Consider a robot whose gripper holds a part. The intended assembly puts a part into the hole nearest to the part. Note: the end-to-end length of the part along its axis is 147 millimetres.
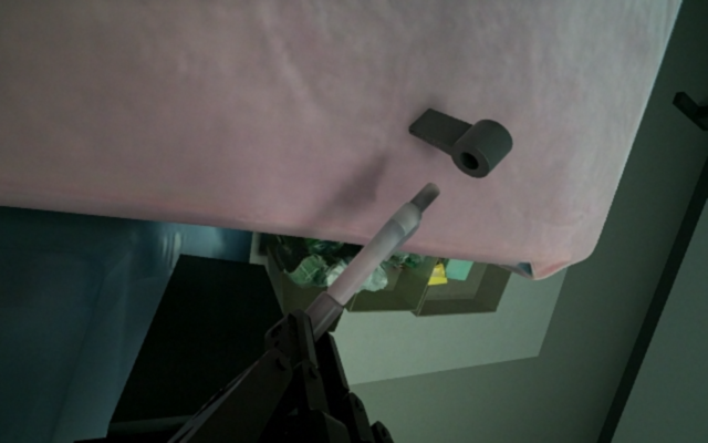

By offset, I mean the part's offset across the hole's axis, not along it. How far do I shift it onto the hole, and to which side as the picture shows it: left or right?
4 mm to the right
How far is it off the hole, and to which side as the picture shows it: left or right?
4 mm to the left
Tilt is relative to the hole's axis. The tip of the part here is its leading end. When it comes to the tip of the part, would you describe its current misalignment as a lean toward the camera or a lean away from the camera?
Away
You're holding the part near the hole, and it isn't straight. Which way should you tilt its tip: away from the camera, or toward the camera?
toward
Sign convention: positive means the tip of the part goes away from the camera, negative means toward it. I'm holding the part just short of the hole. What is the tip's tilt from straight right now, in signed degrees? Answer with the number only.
3.7
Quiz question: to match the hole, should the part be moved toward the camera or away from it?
Away from it
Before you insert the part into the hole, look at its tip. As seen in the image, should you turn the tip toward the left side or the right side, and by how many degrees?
The right side, 2.9 degrees
